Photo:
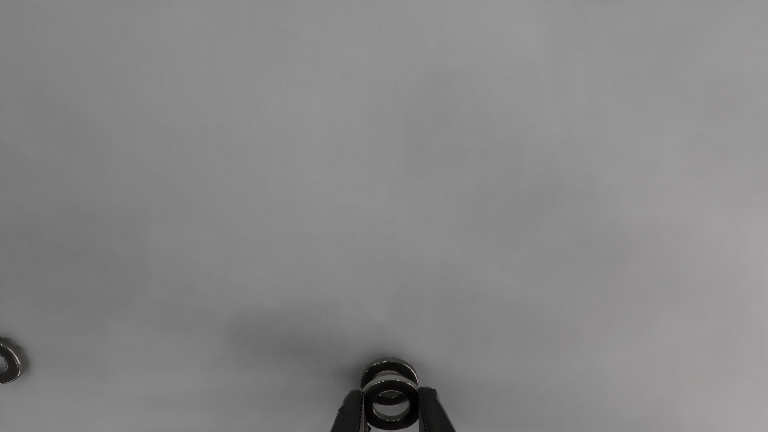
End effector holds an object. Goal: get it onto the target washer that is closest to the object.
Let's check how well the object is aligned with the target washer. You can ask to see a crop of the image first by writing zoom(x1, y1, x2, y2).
zoom(330, 312, 450, 432)
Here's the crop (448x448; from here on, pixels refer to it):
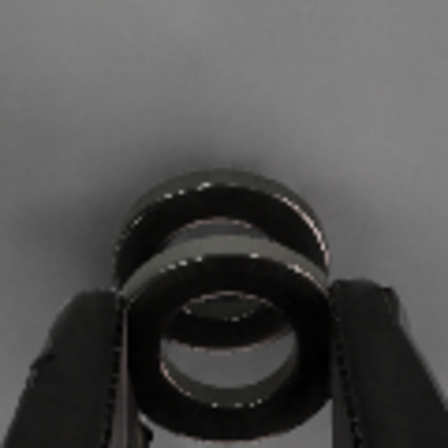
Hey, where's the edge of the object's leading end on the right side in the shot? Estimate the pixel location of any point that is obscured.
(348, 331)
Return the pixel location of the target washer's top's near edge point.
(219, 184)
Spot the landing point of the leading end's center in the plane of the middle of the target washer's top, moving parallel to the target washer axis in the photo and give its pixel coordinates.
(227, 255)
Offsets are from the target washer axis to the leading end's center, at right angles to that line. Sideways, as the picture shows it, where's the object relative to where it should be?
Too far right
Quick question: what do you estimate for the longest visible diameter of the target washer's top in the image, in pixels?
221
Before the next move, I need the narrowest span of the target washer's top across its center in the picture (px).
171
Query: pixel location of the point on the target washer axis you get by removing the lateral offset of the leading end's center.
(221, 352)
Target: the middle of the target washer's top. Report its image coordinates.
(220, 273)
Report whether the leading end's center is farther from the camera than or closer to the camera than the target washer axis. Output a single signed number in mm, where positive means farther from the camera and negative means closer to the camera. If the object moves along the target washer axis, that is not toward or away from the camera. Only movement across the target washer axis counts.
-2.1
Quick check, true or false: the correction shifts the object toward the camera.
False
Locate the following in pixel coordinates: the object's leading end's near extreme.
(227, 233)
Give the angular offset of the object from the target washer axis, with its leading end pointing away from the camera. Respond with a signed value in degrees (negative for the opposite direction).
3
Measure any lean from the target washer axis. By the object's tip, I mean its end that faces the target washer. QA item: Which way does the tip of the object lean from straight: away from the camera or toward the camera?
The tip leans 3° away from the camera.
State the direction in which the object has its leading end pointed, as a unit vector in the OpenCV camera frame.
[0.00, -0.26, 0.97]
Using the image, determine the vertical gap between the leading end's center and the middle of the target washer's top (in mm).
7.8
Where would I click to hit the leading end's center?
(228, 333)
